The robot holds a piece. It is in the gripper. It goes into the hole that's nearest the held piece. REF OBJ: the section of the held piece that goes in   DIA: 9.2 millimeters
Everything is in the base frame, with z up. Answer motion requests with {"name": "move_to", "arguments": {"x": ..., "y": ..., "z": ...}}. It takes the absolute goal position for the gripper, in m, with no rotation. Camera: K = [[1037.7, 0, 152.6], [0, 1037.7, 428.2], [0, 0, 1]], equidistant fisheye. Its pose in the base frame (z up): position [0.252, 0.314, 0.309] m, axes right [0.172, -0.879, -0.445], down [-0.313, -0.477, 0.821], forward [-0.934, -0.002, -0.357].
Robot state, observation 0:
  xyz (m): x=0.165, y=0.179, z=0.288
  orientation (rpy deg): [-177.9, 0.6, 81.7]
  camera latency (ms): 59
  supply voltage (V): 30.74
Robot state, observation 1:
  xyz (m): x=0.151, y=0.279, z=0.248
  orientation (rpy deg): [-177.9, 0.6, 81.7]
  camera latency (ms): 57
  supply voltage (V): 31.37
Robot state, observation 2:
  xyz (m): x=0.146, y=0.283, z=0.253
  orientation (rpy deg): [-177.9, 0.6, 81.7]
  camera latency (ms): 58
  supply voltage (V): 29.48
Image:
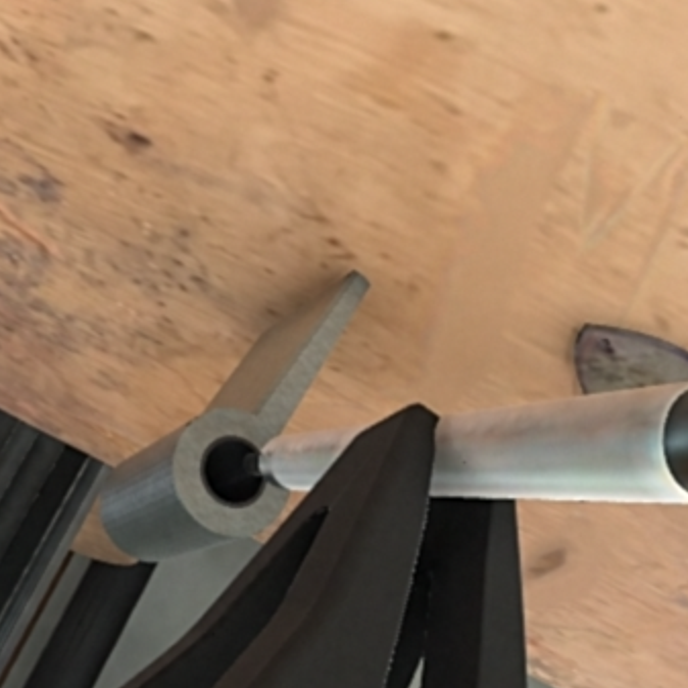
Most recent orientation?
[-177.9, 0.6, 81.7]

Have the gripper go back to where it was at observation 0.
{"name": "move_to", "arguments": {"x": 0.165, "y": 0.179, "z": 0.288}}

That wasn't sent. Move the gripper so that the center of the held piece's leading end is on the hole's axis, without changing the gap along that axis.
{"name": "move_to", "arguments": {"x": 0.146, "y": 0.285, "z": 0.255}}
